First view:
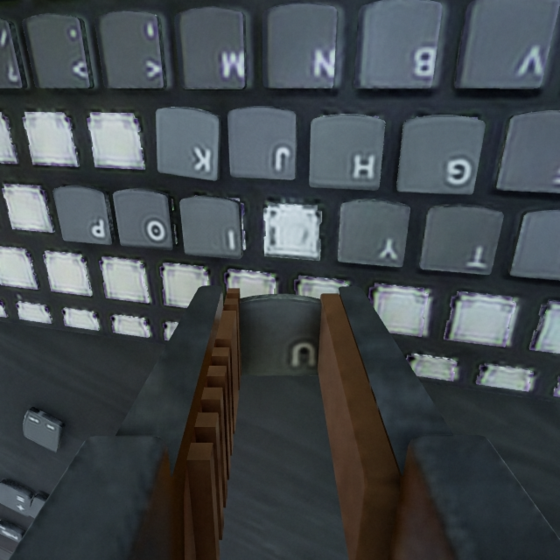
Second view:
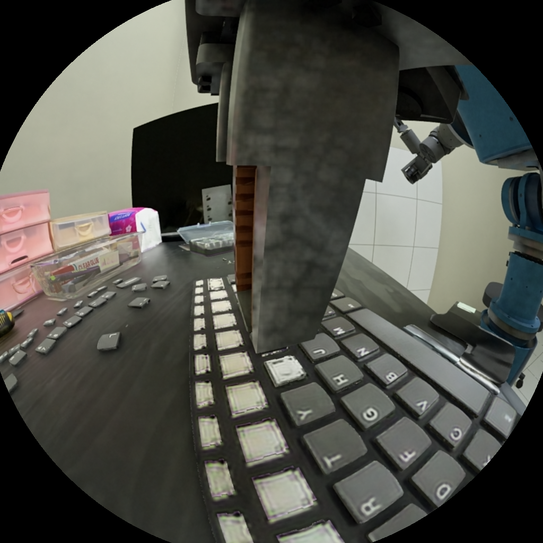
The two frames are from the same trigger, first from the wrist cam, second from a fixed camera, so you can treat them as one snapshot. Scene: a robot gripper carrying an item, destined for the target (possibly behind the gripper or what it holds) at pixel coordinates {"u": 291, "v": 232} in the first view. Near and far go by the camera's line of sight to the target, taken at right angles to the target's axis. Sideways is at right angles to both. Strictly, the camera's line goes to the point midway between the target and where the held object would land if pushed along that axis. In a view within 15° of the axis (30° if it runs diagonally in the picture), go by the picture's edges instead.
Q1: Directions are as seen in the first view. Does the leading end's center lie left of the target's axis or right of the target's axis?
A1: right
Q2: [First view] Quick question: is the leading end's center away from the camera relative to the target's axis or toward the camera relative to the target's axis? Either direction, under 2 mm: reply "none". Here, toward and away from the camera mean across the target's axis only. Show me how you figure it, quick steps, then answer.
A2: The first view: leading end at x=279, y=333, target at x=291, y=232
The second view: leading end at x=267, y=307, target at x=284, y=368
Let g be the gap along the axis, d the offset away from the first view's camera, and s the offset to the right in the first view
s ≈ 8.2 mm
In the first view it looks 15.2 mm out along the axis: 0.36 g + 0.93 d - 0.1 s = 15.2
In the second view it looks 17.1 mm out along the axis: 0.69 g + 0.06 d - 0.72 s = 17.1
Solving: g = 33.0 mm, d = 4.5 mm
Answer: away
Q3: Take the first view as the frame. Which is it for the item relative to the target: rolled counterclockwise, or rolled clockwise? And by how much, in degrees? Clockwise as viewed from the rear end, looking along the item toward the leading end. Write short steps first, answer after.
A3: Across its leading end, its midline runs from x=235, y=332 to x=323, y=333
Matched to the target, that would run from x=235, y=333 to x=323, y=332
So it's rolled about 1° clockwise
Answer: clockwise, 1°
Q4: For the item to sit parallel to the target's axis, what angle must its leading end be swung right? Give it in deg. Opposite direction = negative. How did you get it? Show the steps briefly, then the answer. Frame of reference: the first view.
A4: Leading end at x=279, y=333
10 mm back along its center line: x=280, y=368
If it were straight, that would be at x=264, y=366
The difference has a component of 15.2 px right
At about 6.56 px/mm, that's 15.2 / 6.56 = 2.3 mm
Its rear end leans asin(2.3 / 10) = 13° that way, so its leading end points left
Answer: +13
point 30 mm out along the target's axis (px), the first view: x=255, y=282
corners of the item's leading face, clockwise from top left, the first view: x=234, y=293, x=326, y=294, x=321, y=369, x=236, y=369
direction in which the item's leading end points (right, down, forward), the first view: [-0.02, -0.41, 0.91]
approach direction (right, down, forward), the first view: [0.24, -0.39, 0.89]
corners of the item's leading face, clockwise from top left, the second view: x=236, y=295, x=283, y=287, x=303, y=320, x=247, y=332
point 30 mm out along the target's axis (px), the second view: x=285, y=304
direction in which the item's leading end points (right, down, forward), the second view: [-0.05, 0.84, 0.54]
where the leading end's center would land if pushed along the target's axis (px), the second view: x=270, y=382
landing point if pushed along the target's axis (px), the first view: x=312, y=264
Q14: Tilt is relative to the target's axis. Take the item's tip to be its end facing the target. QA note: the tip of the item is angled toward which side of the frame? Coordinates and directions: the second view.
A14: Left
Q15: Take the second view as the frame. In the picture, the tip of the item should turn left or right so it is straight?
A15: right
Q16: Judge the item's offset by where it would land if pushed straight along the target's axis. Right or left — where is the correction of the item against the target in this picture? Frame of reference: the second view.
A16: Right
